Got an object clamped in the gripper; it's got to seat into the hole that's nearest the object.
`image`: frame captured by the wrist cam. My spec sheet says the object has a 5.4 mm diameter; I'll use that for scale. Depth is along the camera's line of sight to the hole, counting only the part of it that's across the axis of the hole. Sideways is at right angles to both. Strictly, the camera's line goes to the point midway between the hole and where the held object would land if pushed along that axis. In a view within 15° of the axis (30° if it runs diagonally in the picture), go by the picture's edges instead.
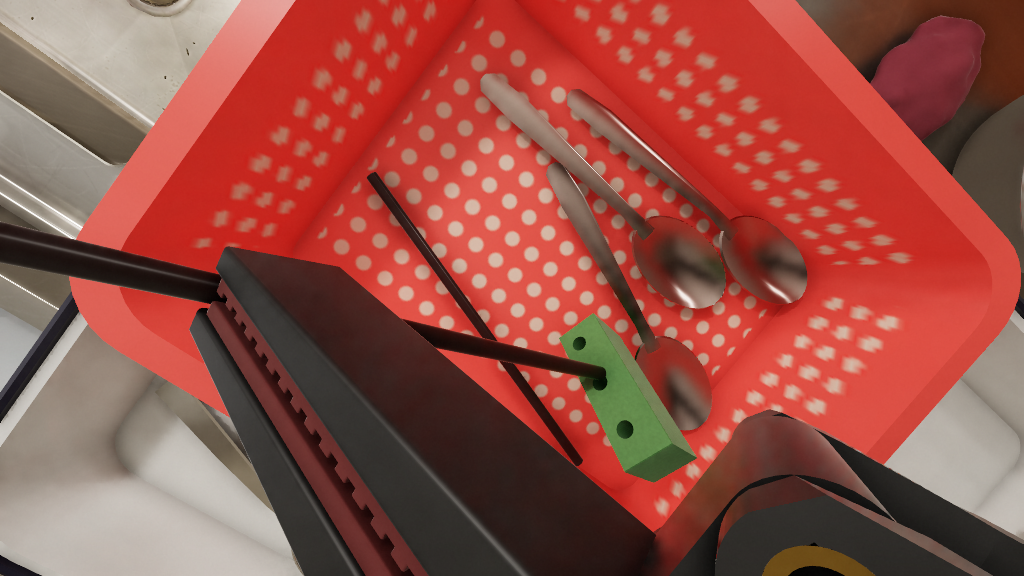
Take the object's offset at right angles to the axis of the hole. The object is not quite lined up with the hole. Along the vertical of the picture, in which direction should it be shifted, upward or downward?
Downward

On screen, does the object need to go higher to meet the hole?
No

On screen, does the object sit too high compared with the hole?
Yes

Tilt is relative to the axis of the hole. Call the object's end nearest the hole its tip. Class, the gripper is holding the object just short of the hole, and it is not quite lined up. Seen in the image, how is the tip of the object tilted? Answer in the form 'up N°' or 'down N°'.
up 12°

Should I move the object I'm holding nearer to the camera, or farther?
I should move it nearer.

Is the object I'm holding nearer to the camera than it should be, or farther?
It's farther than it should be.

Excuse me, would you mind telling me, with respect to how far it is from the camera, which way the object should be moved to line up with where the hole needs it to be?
Nearer the camera
